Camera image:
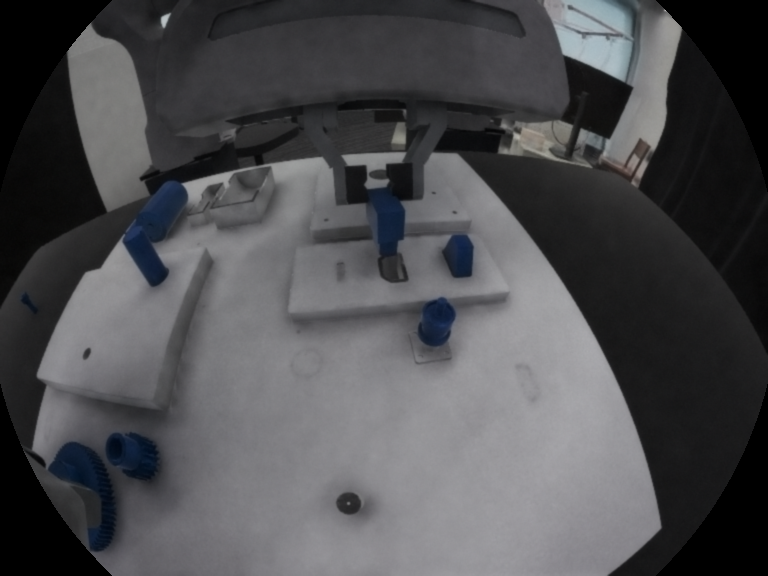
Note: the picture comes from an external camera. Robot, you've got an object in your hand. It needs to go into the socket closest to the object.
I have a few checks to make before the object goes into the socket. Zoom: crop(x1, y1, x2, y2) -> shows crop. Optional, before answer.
crop(330, 190, 460, 320)
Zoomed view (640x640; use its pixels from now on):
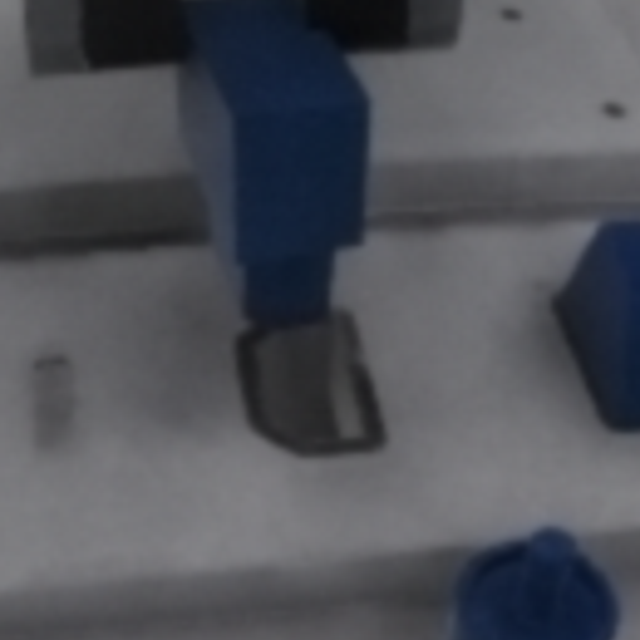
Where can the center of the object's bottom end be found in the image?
(263, 271)
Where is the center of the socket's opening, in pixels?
(305, 378)
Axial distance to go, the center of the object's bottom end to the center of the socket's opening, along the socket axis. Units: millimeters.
15.0 mm
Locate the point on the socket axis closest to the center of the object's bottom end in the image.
(310, 272)
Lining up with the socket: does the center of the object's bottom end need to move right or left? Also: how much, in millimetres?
Right, 4.8 mm
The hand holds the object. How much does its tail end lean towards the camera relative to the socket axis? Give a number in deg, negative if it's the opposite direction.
2
